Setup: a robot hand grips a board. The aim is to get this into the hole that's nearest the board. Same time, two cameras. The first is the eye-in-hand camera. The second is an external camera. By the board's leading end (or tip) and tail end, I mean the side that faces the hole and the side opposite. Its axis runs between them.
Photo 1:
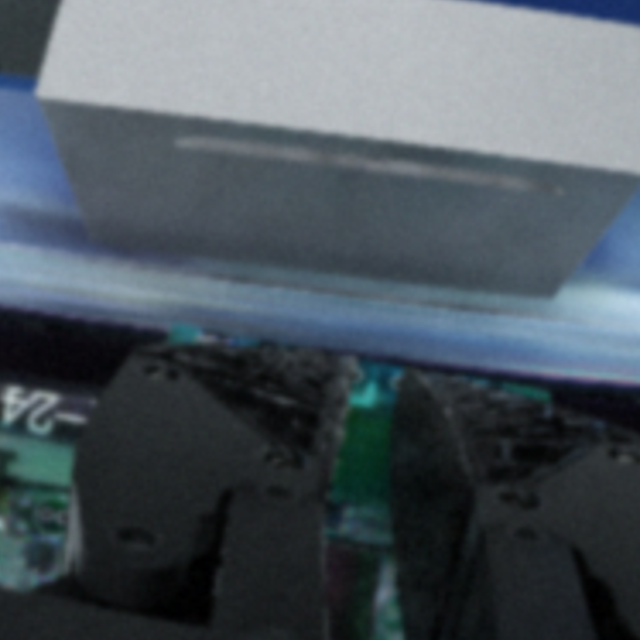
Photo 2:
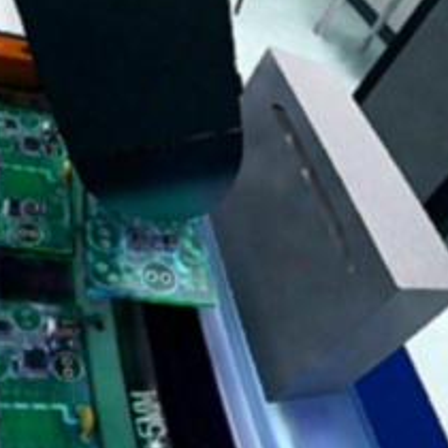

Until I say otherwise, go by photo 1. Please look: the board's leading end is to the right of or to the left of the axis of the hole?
Right

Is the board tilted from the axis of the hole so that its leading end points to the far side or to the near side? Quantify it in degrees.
Far side, 1°

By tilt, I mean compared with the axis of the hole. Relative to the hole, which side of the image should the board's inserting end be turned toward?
Left

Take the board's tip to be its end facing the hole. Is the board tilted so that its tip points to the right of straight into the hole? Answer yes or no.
yes

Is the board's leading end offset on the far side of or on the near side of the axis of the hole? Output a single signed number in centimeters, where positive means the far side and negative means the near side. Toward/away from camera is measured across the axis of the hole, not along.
+1.5

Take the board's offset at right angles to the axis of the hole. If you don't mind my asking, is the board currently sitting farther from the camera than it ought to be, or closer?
farther

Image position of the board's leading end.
(361, 359)

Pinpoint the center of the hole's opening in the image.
(372, 163)

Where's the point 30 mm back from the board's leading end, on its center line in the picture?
(331, 531)

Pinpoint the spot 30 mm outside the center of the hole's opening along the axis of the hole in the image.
(355, 333)

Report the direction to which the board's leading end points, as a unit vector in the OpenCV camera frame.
[0.17, -0.88, 0.45]

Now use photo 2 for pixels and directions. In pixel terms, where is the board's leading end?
(198, 200)

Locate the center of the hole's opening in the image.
(309, 173)

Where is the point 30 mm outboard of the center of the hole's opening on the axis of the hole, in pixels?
(218, 155)

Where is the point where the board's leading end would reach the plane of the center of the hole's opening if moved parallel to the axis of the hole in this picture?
(287, 212)

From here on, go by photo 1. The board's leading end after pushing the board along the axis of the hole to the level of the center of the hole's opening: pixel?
(377, 201)
